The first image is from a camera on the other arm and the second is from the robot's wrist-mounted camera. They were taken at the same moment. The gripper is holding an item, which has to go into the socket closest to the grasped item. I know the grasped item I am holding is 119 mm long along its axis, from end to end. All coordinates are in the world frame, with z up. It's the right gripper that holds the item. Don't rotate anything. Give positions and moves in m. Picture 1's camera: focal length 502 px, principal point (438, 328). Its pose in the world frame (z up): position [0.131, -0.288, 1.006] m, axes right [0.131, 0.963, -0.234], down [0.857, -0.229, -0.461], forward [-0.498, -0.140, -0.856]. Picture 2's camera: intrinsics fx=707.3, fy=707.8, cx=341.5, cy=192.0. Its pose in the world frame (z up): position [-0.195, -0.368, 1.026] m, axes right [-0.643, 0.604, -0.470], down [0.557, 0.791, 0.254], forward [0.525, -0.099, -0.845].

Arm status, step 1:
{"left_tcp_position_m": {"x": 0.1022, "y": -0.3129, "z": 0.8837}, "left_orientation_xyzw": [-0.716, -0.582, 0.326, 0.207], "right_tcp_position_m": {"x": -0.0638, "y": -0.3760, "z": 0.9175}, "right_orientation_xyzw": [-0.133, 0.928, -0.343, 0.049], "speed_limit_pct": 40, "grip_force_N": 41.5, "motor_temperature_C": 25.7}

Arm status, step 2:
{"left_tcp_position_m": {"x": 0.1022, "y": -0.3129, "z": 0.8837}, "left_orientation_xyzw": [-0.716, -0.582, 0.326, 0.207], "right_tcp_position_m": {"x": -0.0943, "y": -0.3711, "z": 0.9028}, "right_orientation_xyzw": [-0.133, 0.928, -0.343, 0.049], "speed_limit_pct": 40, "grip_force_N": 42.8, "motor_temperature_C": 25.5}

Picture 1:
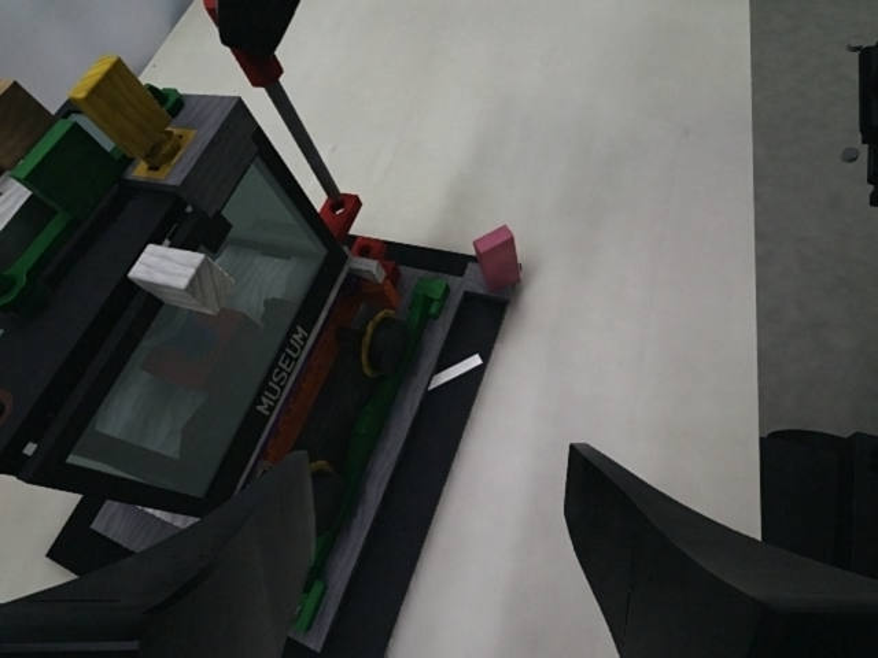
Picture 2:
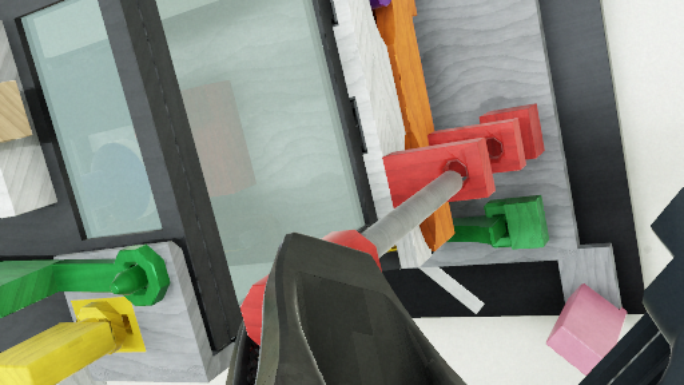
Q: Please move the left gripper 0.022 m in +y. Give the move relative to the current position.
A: {"x": 0.0000, "y": 0.0220, "z": 0.0000}

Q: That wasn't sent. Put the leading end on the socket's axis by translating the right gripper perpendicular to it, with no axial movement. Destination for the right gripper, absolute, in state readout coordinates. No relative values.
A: {"x": -0.0927, "y": -0.3729, "z": 0.9028}

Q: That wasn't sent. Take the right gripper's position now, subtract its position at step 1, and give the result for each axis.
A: {"x": -0.0305, "y": 0.0049, "z": -0.0147}

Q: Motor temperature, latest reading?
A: 25.5 C
